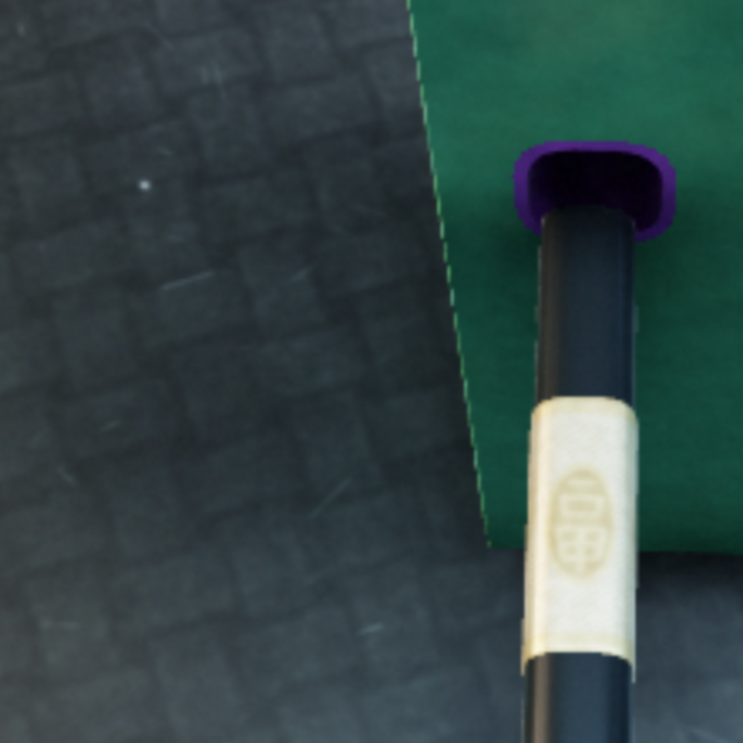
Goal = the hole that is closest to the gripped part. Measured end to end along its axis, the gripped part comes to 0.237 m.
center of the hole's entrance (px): (595, 194)
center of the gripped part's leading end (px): (588, 230)
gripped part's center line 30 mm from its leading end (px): (581, 583)
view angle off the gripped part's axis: 51°
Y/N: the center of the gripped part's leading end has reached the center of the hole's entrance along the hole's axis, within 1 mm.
yes
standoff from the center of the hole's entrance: 0.8 mm
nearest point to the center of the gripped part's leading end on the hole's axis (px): (594, 203)
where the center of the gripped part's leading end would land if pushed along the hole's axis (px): (589, 221)
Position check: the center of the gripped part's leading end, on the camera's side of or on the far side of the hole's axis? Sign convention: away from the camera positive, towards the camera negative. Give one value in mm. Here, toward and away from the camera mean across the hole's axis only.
+3.3
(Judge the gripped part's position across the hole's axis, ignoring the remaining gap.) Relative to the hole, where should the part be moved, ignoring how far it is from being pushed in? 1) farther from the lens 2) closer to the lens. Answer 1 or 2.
2
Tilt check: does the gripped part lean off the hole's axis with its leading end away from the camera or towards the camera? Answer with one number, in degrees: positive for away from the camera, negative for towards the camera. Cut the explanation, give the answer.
+3
